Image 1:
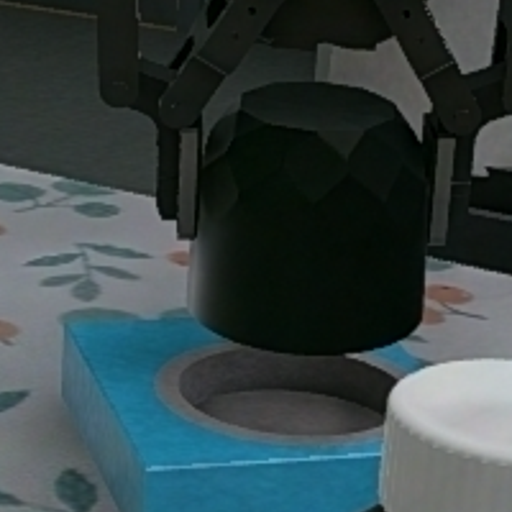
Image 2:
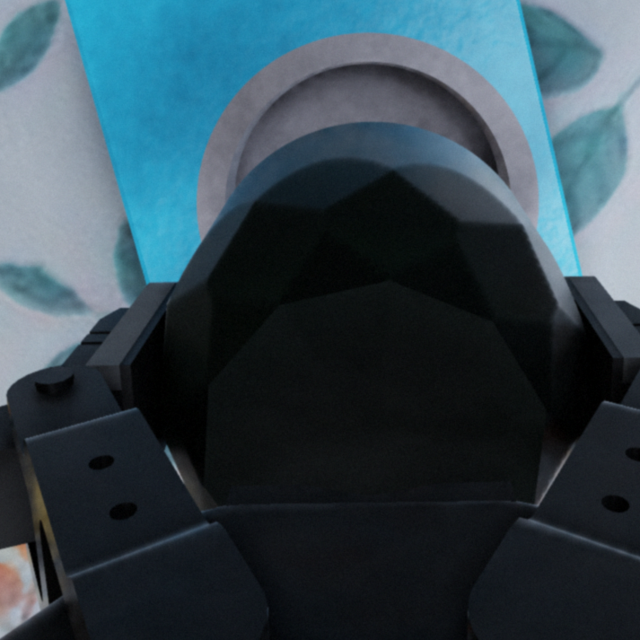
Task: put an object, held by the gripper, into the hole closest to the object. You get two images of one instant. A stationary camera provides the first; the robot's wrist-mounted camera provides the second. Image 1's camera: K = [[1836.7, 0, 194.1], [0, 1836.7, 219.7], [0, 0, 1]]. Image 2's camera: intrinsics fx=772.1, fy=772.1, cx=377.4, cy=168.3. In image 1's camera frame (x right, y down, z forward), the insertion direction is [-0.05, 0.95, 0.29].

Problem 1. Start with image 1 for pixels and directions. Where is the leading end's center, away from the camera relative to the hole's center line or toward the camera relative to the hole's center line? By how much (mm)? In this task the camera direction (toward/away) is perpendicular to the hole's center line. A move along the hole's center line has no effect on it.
Toward, 13.8 mm
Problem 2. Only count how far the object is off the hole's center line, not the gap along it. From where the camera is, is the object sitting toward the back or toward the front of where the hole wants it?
front
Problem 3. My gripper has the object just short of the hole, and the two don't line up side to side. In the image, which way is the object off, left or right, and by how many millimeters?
Right, 1.7 mm
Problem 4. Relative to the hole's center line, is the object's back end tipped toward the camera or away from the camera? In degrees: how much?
Toward, 5 degrees
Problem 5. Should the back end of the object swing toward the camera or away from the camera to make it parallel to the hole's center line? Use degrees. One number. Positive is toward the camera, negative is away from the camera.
-5
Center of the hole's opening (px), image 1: [293, 389]
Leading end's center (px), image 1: [304, 303]
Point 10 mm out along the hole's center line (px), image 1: [294, 361]
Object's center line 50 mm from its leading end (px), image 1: [313, 157]
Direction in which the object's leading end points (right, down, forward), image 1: [-0.04, 0.93, 0.37]
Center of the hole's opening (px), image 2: [368, 205]
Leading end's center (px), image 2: [372, 289]
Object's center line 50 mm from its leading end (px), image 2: [373, 392]
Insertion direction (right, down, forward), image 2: [-0.02, -0.10, 0.99]
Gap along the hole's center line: 35.4 mm
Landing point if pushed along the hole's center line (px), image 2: [370, 256]
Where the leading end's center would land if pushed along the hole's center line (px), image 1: [297, 405]
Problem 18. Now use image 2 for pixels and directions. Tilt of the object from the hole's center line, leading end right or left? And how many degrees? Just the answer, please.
Right, 1 degree
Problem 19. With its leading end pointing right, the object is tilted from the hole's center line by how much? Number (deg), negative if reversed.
1
